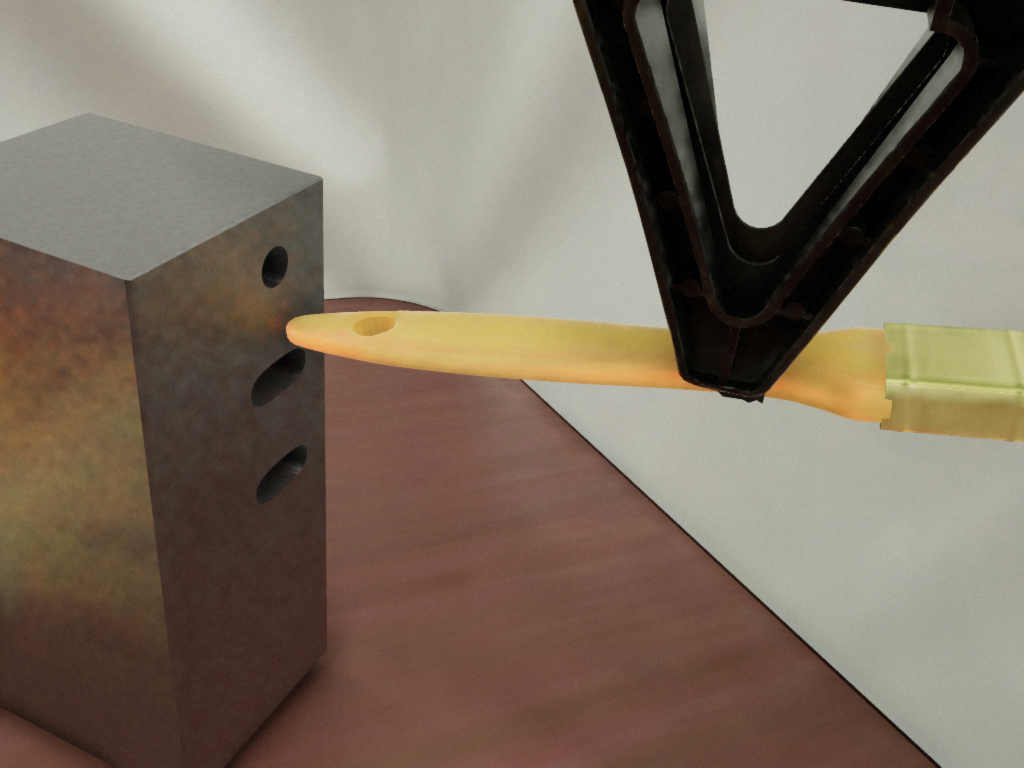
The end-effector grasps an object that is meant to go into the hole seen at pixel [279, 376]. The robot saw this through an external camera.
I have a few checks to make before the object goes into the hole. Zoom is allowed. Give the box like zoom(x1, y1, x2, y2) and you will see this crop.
zoom(170, 150, 620, 600)
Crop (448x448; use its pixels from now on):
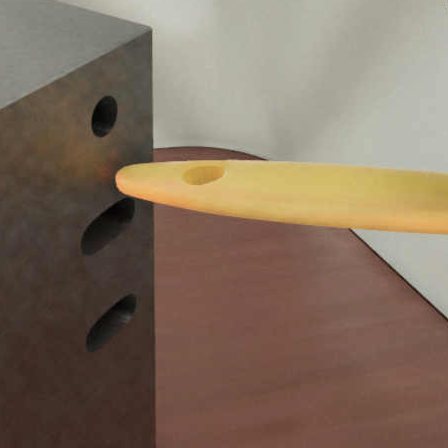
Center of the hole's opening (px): [108, 225]
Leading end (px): [117, 178]
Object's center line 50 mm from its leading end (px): [380, 198]
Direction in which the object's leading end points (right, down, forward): [-0.96, -0.08, 0.27]
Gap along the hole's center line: 1.8 mm
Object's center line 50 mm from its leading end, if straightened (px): [364, 260]
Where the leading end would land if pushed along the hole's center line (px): [109, 175]
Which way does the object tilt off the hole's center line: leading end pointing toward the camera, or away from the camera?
Toward
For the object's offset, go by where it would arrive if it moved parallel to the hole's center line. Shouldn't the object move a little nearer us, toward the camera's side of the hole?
No
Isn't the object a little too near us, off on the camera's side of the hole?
Yes
